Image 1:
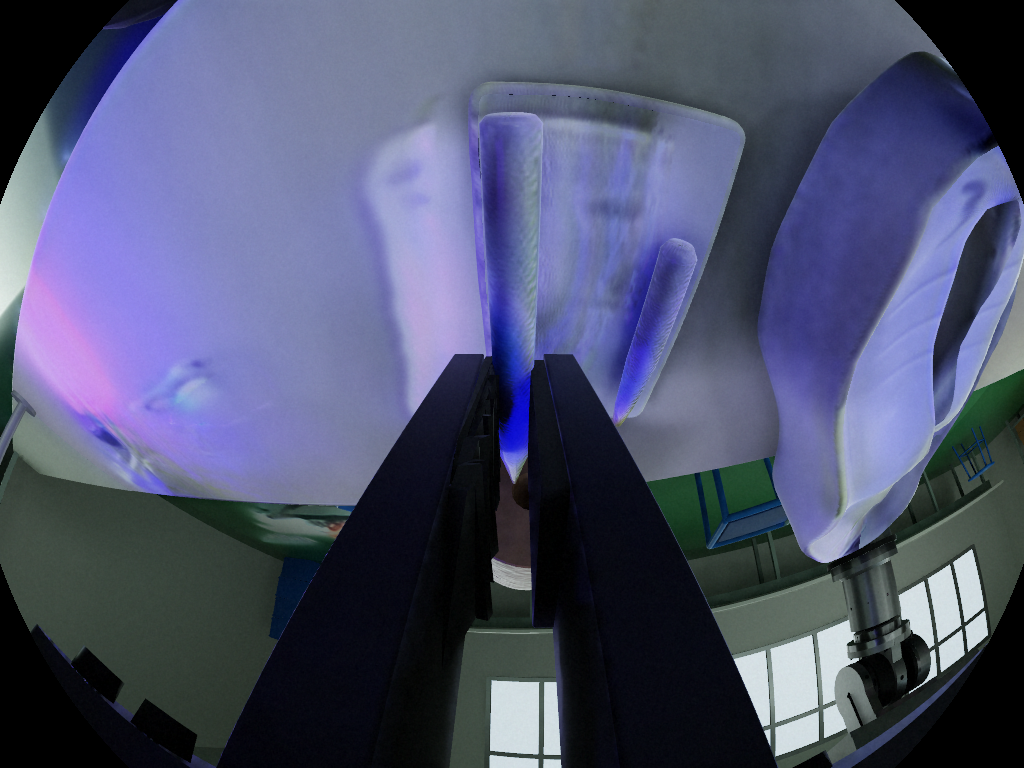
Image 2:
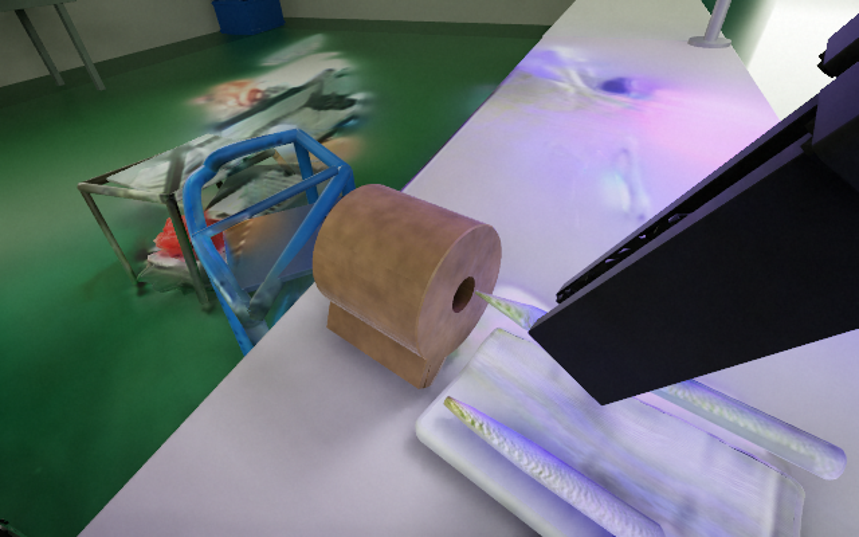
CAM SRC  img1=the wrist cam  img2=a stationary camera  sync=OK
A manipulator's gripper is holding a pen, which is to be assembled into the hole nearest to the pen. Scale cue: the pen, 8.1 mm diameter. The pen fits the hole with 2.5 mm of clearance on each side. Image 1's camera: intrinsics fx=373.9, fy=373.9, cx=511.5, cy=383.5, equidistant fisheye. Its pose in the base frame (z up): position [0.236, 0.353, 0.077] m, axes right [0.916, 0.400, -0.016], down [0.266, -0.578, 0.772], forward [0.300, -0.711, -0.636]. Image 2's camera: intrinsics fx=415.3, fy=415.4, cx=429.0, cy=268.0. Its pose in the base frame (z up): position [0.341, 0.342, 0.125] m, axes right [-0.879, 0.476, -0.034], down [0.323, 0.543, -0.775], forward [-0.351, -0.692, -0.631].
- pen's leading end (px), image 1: (514,482)
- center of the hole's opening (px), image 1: (532,490)
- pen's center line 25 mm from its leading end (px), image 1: (513,440)
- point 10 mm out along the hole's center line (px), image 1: (534,477)
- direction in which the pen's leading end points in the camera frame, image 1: [0.01, 0.65, 0.76]
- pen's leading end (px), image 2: (475,291)
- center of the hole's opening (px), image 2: (463,294)
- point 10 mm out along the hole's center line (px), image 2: (489,307)
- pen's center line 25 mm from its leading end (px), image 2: (542,324)
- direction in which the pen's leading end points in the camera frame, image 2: [-0.79, -0.38, 0.47]
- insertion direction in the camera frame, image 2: [-0.78, -0.37, 0.50]
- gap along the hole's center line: 1 mm
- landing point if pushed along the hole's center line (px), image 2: (473,290)
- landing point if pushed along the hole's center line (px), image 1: (514,483)

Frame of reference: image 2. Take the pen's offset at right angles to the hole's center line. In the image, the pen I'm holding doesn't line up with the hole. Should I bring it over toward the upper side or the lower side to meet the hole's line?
lower

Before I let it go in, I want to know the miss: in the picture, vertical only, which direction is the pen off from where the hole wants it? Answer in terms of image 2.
Up

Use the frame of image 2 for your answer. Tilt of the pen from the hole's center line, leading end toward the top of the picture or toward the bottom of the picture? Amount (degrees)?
0.2° up

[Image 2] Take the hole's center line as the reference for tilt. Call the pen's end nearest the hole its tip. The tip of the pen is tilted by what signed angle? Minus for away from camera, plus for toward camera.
+1.5°

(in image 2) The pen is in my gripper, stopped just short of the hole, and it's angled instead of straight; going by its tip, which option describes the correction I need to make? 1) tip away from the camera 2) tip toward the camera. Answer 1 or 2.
1

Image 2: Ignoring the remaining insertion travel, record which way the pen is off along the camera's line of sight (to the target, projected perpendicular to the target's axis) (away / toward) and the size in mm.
Away, 6 mm

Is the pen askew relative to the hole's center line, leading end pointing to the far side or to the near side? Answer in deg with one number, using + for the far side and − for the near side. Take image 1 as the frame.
-1.2

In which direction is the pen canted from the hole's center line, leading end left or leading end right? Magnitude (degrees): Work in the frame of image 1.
1.0° right

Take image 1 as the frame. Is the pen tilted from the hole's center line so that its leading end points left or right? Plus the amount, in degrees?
1.0° right
